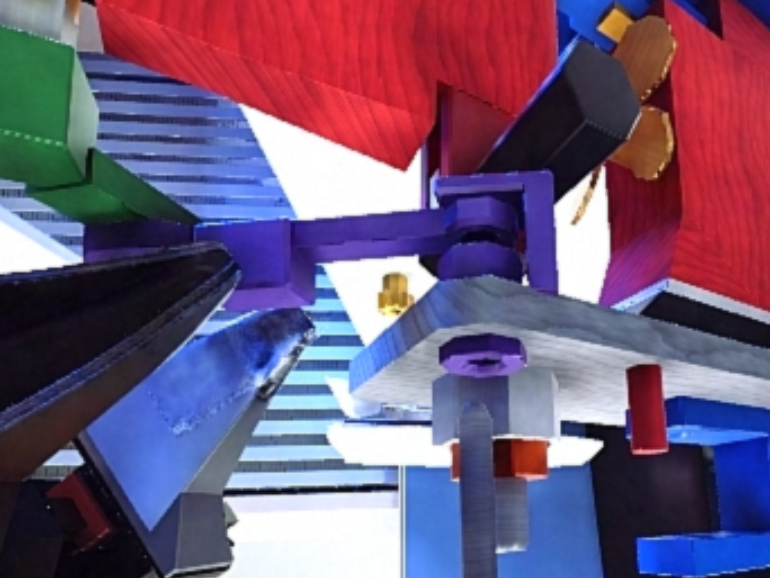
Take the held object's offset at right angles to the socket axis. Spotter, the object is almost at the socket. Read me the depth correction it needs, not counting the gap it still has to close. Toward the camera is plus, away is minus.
-5 mm
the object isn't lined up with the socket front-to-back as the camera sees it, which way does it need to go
back, away from the camera
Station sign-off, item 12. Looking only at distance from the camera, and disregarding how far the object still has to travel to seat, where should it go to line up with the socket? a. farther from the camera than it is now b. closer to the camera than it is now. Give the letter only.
a
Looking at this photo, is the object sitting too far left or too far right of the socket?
It's sitting too far left.
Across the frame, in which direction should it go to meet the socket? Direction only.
right
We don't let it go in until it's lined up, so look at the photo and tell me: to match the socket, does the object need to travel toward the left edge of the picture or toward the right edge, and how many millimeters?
Toward the right edge, 2 mm
